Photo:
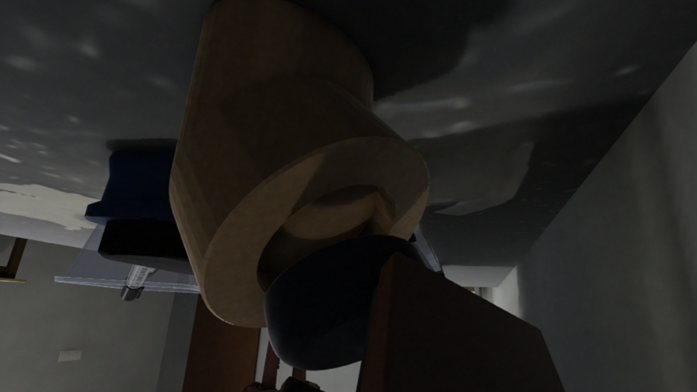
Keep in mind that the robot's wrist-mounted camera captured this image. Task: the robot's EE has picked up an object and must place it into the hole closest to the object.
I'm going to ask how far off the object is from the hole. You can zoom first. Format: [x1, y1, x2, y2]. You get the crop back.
[180, 62, 510, 392]
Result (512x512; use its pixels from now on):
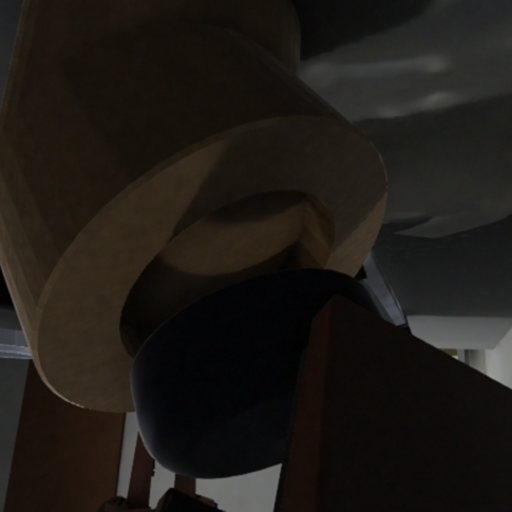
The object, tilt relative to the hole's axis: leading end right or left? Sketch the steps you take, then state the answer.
Leading end at (254, 344)
10 mm back along its center line: (279, 413)
If it were straight, that would be at (295, 405)
The difference has a component of 17.2 px left
At about 8.09 px/mm, that's 17.2 / 8.09 = 2.1 mm
Its rear end leans asin(2.1 / 10) = 12° that way, so its leading end points right
So: Right
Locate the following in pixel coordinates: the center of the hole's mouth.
(236, 286)
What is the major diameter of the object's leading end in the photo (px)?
252
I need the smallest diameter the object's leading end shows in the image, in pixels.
117
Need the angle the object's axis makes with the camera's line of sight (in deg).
64
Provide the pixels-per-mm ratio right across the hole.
6.9
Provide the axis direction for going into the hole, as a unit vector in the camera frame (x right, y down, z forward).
[-0.52, -0.62, 0.59]
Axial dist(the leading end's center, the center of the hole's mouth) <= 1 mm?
No
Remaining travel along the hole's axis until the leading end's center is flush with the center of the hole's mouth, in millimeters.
8.9 mm
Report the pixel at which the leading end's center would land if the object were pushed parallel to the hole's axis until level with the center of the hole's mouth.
(223, 297)
